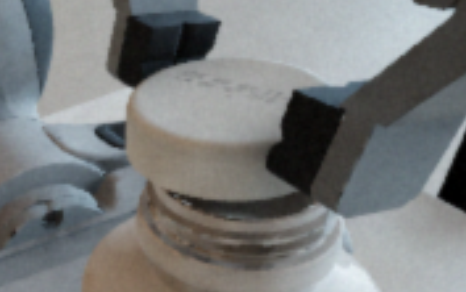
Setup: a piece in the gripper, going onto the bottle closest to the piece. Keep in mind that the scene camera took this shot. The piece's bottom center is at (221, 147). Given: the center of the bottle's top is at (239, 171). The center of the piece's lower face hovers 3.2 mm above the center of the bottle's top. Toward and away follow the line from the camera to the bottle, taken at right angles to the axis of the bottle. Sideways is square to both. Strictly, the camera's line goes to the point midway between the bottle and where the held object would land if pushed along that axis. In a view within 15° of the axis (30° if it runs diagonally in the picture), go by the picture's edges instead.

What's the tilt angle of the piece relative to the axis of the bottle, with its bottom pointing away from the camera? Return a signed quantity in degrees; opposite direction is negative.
0
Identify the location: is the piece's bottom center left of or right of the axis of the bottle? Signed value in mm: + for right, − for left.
-4.1
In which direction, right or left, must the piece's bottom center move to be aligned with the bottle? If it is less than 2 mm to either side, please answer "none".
right
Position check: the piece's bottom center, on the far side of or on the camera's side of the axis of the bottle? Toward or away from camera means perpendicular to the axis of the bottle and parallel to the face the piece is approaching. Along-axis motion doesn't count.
far side
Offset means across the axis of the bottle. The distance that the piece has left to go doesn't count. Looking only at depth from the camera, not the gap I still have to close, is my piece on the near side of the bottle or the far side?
It's on the far side.
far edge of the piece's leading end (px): (228, 102)
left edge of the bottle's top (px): (154, 162)
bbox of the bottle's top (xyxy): [154, 128, 338, 222]
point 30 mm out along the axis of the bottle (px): (260, 42)
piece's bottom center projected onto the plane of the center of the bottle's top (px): (219, 159)
